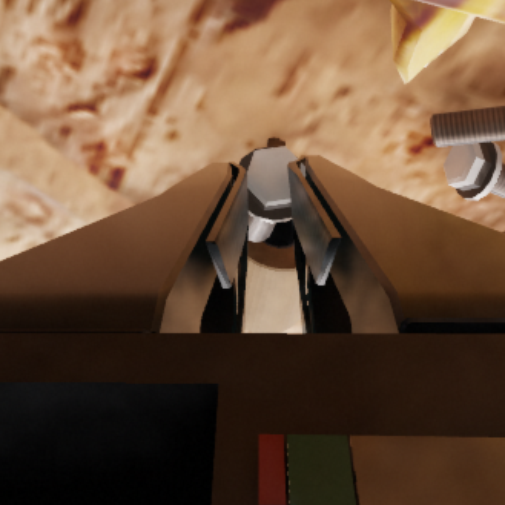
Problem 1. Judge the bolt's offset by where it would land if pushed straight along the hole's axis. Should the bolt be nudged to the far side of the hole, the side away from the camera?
Yes

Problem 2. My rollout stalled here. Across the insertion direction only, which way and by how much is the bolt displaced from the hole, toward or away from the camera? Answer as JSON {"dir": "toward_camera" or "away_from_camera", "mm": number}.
{"dir": "toward_camera", "mm": 3.1}

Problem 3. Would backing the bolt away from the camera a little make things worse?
No

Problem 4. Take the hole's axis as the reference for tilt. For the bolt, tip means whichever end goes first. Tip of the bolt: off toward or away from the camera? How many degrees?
Away, 20°

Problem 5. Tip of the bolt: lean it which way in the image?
Right

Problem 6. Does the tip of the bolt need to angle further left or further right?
Further right

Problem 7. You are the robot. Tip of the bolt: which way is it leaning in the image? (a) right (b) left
b

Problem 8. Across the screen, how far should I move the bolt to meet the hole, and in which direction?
4.5 mm to the right

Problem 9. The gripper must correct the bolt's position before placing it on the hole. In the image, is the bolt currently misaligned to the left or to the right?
To the left

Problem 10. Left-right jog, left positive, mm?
-4.5 mm
